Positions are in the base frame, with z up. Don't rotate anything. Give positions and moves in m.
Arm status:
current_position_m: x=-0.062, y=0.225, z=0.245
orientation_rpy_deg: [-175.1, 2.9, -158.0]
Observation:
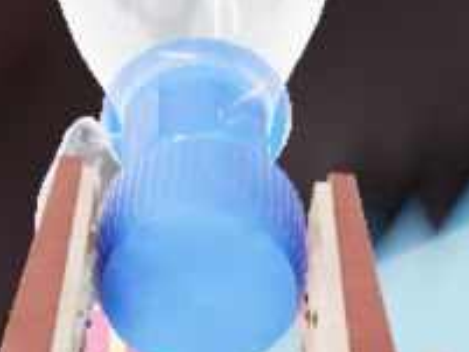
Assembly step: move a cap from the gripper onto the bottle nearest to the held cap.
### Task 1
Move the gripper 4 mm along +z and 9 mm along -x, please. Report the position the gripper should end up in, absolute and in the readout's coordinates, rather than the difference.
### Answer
x=-0.071, y=0.225, z=0.249
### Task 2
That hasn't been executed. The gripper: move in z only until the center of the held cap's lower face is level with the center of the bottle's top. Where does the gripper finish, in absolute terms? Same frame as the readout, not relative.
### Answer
x=-0.062, y=0.225, z=0.233
